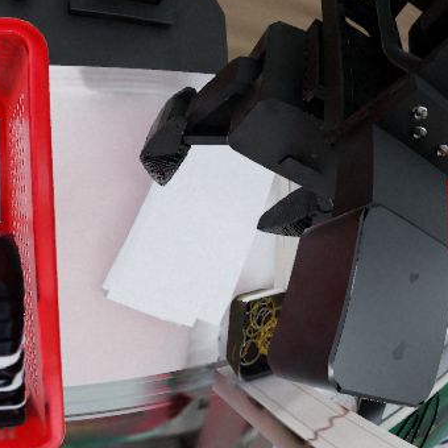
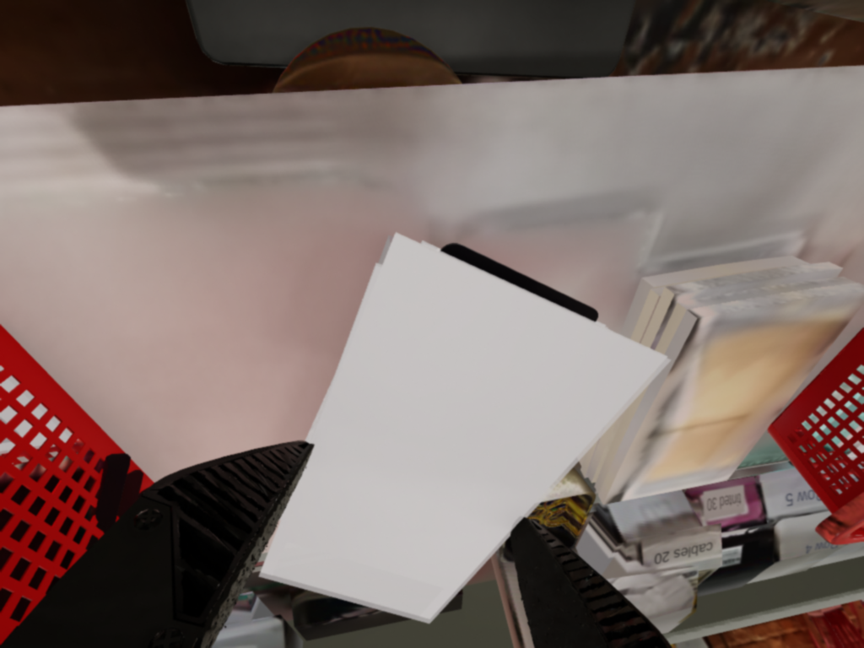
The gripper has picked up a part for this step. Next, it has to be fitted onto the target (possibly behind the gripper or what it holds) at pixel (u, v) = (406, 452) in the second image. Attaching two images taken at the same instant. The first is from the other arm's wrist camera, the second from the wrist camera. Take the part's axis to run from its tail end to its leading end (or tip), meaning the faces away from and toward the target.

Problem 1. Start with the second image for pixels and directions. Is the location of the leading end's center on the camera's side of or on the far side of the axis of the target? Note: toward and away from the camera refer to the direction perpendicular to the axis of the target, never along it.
camera's side

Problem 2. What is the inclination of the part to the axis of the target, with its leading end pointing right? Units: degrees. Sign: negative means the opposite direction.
11

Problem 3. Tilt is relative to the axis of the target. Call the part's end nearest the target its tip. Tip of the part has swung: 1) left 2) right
2

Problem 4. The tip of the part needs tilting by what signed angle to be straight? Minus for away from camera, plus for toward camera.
+10°

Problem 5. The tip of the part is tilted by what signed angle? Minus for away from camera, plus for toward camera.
-10°

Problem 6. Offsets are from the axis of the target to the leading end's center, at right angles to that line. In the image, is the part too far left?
No

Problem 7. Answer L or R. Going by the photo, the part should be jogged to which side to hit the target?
L

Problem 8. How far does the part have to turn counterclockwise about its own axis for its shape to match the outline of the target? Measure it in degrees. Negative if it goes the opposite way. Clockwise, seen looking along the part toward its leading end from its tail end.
1

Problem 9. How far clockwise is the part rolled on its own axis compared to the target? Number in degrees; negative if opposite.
1

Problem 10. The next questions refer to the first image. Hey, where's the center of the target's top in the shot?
[193, 220]

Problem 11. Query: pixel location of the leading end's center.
[212, 203]

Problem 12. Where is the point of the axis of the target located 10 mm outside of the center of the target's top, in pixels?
[198, 221]

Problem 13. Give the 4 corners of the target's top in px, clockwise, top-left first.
[187, 106], [262, 150], [192, 327], [106, 298]

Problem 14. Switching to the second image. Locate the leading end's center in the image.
[418, 488]

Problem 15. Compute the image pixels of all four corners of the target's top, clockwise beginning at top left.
[375, 264], [590, 332], [421, 542], [274, 538]

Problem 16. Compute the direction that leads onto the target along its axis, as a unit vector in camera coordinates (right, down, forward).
[-0.16, -0.58, 0.80]

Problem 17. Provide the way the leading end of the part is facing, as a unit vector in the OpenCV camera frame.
[0.04, -0.45, 0.89]

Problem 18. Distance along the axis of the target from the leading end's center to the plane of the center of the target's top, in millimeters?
27 mm

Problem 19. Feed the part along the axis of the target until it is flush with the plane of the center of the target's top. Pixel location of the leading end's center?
[410, 431]

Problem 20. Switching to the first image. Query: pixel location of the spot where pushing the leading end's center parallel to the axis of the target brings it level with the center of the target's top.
[196, 202]
